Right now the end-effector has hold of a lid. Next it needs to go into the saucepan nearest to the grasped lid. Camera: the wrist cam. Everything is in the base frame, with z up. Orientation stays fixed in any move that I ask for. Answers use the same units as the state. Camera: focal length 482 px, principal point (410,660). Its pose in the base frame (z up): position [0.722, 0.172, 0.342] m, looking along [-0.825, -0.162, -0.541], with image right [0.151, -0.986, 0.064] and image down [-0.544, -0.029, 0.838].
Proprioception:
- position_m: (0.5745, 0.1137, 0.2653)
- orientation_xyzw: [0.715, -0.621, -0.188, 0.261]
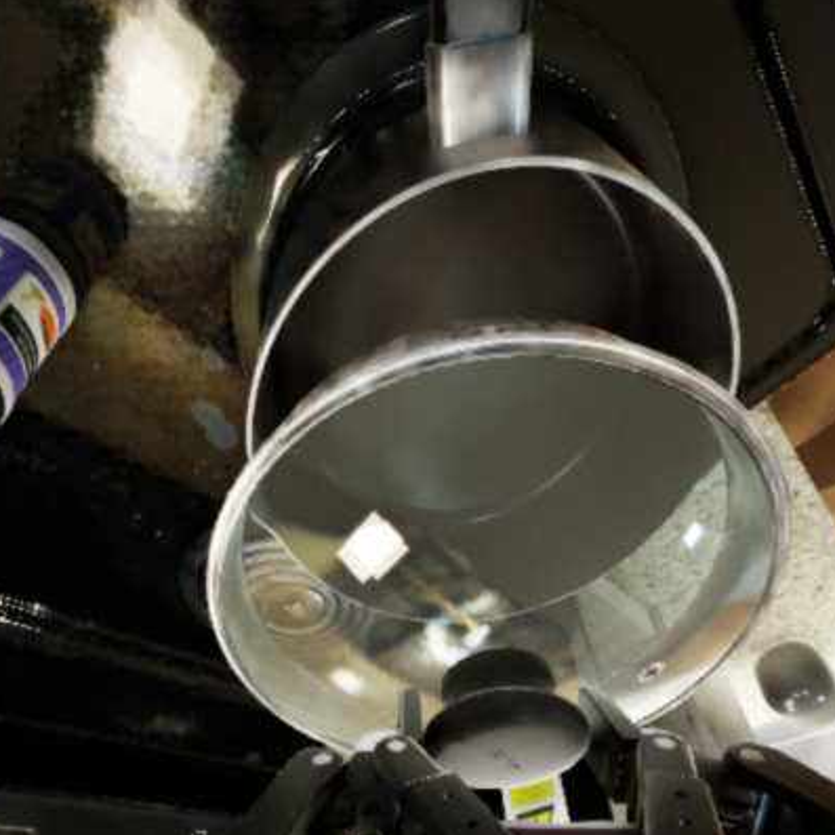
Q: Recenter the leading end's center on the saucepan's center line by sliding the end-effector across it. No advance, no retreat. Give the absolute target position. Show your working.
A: Now at (0.5745, 0.1137, 0.2653)
Move by (0.0208, -0.0037, 0.0000)
x: 0.5745 + 0.0208 = 0.5953
y: 0.1137 - 0.0037 = 0.1100
z: 0.2653 + 0.0000 = 0.2653
Final answer: (0.5953, 0.1100, 0.2653)
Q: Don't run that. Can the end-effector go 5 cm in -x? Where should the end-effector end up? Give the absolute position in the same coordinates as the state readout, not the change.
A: (0.5245, 0.1137, 0.2653)
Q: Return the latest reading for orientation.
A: [0.715, -0.621, -0.188, 0.261]
